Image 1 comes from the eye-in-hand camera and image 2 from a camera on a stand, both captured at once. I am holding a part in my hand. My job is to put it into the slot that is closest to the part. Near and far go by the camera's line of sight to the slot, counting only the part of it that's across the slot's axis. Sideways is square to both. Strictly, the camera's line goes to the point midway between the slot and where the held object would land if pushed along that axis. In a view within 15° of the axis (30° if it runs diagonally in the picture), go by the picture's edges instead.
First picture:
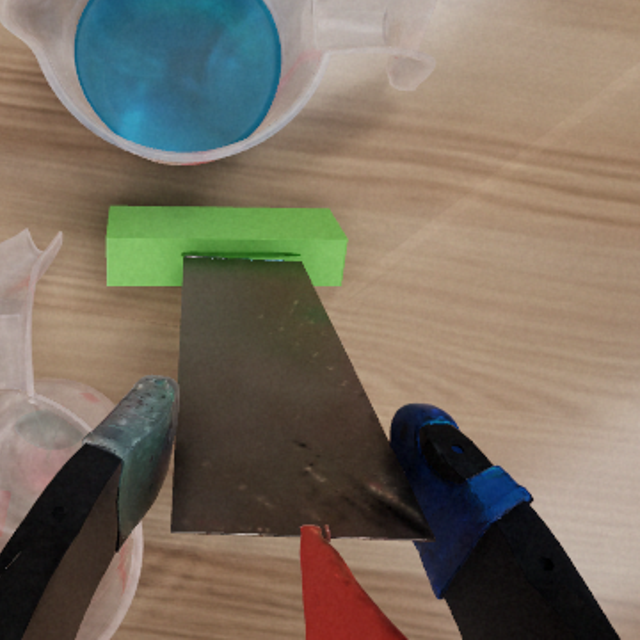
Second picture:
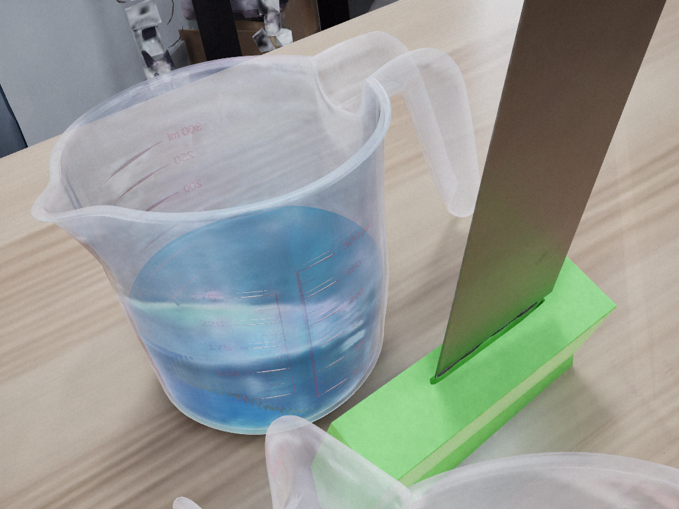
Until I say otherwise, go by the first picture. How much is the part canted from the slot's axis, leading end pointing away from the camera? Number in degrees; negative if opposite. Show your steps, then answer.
Leading end at [242, 258]
50 mm back along its center line: [257, 308]
If it were straight, that would be at [263, 332]
The difference has a component of 24.1 px towards the camera
At about 2.79 px/mm, that's 24.1 / 2.79 = 8.6 mm
Its back end leans asin(8.6 / 50) = 10° that way, so its leading end points away from the camera
=> 10

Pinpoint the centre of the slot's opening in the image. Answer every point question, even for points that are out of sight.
[241, 254]

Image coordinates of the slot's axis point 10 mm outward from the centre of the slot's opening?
[244, 266]

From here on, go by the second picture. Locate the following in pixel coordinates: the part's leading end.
[495, 334]

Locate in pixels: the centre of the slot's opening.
[490, 338]

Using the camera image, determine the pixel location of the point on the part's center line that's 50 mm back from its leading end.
[540, 201]

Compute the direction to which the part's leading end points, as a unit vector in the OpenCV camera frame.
[-0.05, 0.64, 0.76]

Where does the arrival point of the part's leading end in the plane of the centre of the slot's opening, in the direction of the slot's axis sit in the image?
[491, 339]

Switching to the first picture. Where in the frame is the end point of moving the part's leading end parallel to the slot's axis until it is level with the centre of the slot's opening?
[241, 255]
